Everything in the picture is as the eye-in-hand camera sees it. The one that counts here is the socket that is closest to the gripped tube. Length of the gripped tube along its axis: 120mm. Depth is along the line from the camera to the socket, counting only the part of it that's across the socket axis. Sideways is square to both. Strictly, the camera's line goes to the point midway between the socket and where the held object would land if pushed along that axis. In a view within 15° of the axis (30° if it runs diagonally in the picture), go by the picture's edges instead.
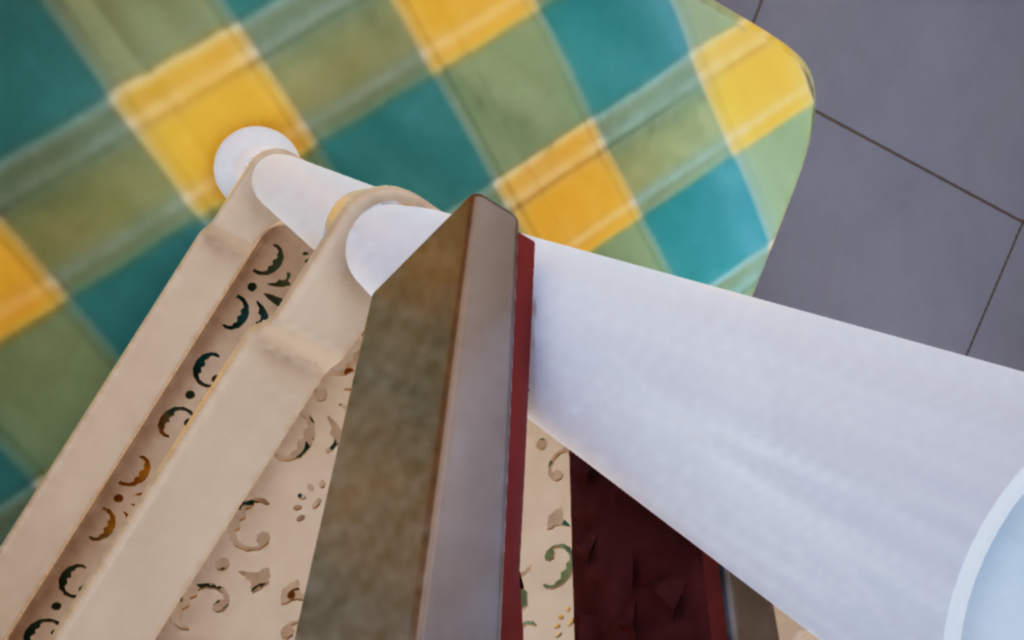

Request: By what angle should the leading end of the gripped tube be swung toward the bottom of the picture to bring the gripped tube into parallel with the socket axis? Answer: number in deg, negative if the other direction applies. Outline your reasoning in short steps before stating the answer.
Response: Leading end at (390, 249)
50 mm back along its center line: (505, 306)
If it were straight, that would be at (504, 319)
The difference has a component of 11.6 px toward the top of the picture
At about 8.65 px/mm, that's 11.6 / 8.65 = 1.3 mm
Its tail end leans asin(1.3 / 50) = 1° that way, so its leading end points toward the bottom of the picture
So: -1
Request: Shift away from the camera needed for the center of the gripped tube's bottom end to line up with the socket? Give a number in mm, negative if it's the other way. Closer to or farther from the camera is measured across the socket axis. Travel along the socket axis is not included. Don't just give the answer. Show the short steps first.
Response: Leading end at (390, 249), socket at (394, 248)
Gap along the axis ≈ 4.4 mm
Pushed straight in, it lands at (383, 245)
Its miss has a component of 10.4 px nearer to the camera
Scale that way ≈ 5.67 px/mm
Offset = 10.4 / 5.67 = 1.8 mm
So: 1.8
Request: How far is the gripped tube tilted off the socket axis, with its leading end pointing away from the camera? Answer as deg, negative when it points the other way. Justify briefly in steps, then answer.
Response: Leading end at (390, 249)
50 mm back along its center line: (505, 306)
If it were straight, that would be at (504, 319)
The difference has a component of 5.7 px nearer to the camera
At about 7.77 px/mm, that's 5.7 / 7.77 = 0.7 mm
Its tail end leans asin(0.7 / 50) = 1° that way, so its leading end points further from the camera
So: 1
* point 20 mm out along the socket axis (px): (429, 269)
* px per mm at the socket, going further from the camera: 5.6
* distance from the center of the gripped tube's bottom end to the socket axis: 1.9 mm
